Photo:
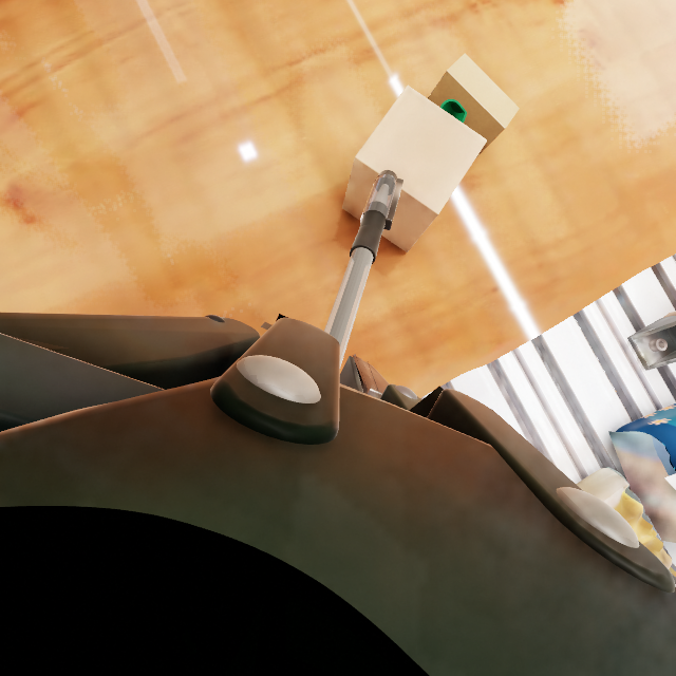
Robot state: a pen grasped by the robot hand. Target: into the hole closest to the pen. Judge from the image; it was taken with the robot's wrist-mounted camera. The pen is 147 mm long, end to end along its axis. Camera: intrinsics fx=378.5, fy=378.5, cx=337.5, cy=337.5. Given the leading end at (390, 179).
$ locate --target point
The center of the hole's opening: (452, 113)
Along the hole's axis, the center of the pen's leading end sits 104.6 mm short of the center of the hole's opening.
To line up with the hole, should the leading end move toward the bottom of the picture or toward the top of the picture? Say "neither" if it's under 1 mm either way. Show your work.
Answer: Leading end at (390, 179), hole at (452, 113)
Gap along the axis ≈ 104.6 mm
Pushed straight in, it lands at (459, 102)
Its miss has a component of 11.9 px toward the top of the picture
Scale that way ≈ 1.62 px/mm
Offset = 11.9 / 1.62 = 7.3 mm
Final answer: Down
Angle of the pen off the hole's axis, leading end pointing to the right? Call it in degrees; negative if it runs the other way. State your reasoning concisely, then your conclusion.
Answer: Leading end at (390, 179)
50 mm back along its center line: (372, 234)
If it were straight, that would be at (342, 232)
The difference has a component of 29.3 px to the right
At about 2.03 px/mm, that's 29.3 / 2.03 = 14.4 mm
Its rear end leans asin(14.4 / 50) = 17° that way, so its leading end points to the left
Final answer: -17
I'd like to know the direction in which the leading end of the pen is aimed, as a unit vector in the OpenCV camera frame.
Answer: [0.24, -0.75, 0.61]
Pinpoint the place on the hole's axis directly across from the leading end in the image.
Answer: (383, 190)
